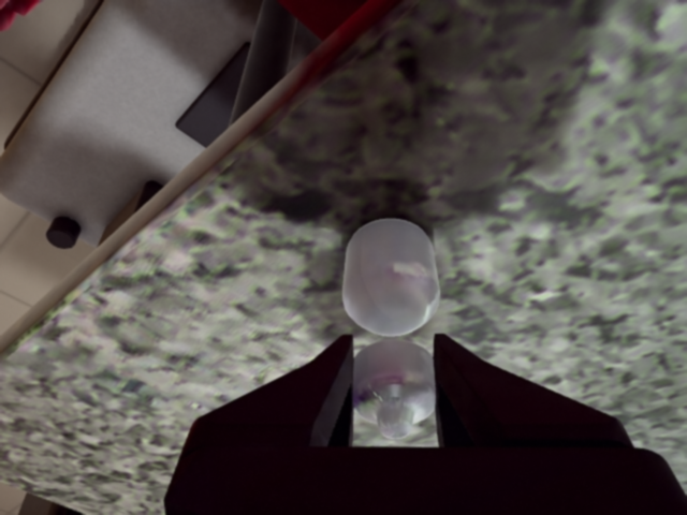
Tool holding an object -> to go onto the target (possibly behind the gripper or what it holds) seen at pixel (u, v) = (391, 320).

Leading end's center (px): (393, 364)
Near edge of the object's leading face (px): (392, 337)
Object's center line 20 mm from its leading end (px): (395, 428)
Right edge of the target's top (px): (421, 319)
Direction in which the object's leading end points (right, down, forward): [0.03, -0.69, 0.72]
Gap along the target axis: 17.2 mm
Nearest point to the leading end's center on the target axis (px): (393, 368)
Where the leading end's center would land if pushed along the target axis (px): (391, 316)
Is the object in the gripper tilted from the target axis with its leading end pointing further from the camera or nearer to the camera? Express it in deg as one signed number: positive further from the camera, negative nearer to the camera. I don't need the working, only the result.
1
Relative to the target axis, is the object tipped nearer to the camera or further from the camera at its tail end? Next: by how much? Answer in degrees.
Nearer, 1 deg
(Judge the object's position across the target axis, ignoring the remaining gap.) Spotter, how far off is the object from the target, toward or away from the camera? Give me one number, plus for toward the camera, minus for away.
+1.7 mm
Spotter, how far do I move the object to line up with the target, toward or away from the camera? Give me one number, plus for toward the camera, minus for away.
-1.7 mm
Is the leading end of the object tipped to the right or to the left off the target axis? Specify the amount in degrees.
0 deg
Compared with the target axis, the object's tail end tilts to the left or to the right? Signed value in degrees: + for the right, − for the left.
0
